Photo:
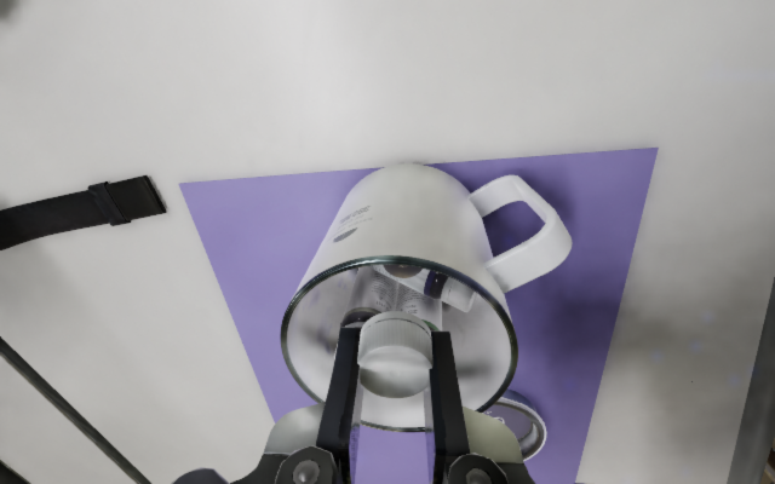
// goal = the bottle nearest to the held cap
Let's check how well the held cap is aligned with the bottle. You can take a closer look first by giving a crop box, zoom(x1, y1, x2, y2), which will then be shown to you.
zoom(280, 210, 500, 430)
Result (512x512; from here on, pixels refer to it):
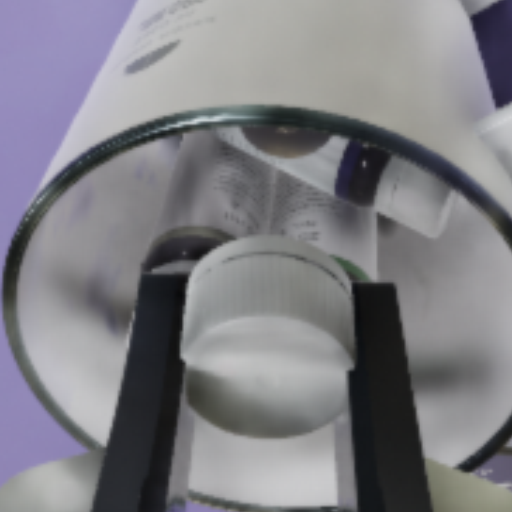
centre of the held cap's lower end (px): (268,297)
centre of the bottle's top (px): (286,116)
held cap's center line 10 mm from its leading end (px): (267,359)
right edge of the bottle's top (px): (337,122)
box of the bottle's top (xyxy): [236, 72, 337, 158]
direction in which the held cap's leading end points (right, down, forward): [0.03, -0.50, 0.87]
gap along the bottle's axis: 33 mm
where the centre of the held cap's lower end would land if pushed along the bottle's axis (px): (285,153)
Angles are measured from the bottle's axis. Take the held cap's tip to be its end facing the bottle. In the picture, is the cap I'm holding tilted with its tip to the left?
Yes
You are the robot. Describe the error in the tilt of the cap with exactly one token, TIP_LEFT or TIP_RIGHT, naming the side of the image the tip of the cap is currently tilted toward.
TIP_LEFT
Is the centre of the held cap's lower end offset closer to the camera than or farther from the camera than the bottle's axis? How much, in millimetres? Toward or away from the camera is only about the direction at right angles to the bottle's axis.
farther, 7 mm
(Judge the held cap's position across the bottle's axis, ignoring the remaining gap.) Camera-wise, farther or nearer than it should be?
Farther
